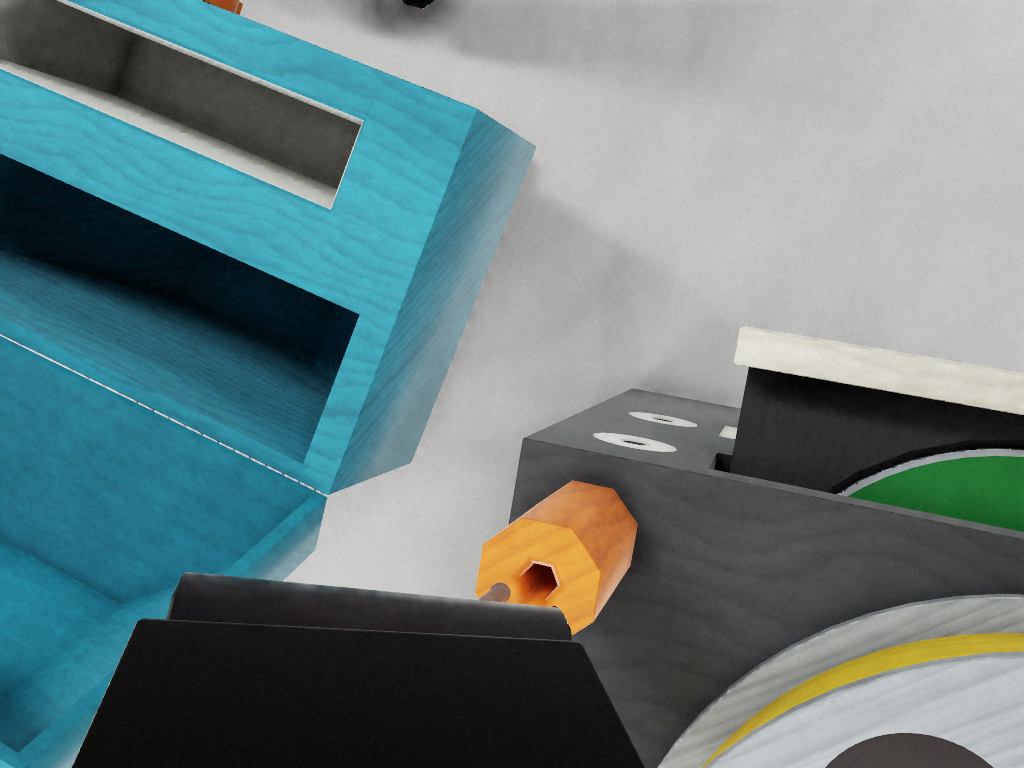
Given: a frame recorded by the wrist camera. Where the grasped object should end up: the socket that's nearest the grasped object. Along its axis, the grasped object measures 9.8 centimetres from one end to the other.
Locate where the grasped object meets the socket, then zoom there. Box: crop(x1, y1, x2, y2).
crop(400, 490, 580, 670)
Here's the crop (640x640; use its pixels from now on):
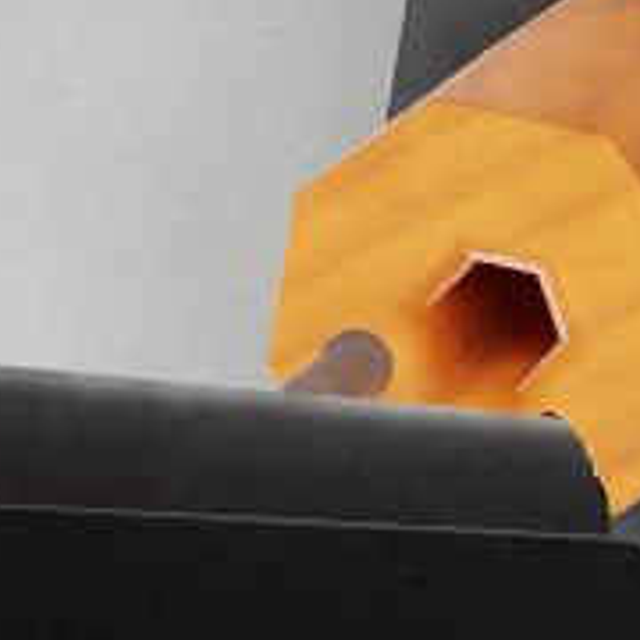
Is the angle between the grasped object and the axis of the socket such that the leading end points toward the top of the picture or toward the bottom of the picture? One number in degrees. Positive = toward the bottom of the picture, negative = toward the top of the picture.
-0.8
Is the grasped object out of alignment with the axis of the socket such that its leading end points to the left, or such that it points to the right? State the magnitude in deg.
right, 3.3°
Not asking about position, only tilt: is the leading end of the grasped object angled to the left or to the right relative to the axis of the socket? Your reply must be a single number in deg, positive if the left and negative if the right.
-3.3
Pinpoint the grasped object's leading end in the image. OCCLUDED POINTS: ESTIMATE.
(368, 357)
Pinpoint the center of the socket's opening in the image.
(486, 330)
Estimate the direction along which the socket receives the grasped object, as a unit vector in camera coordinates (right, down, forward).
[0.25, -0.06, 0.96]
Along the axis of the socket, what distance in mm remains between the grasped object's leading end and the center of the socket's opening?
7.2 mm
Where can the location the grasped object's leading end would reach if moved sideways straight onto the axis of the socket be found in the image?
(451, 367)
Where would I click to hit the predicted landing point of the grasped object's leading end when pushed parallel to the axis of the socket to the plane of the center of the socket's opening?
(405, 321)
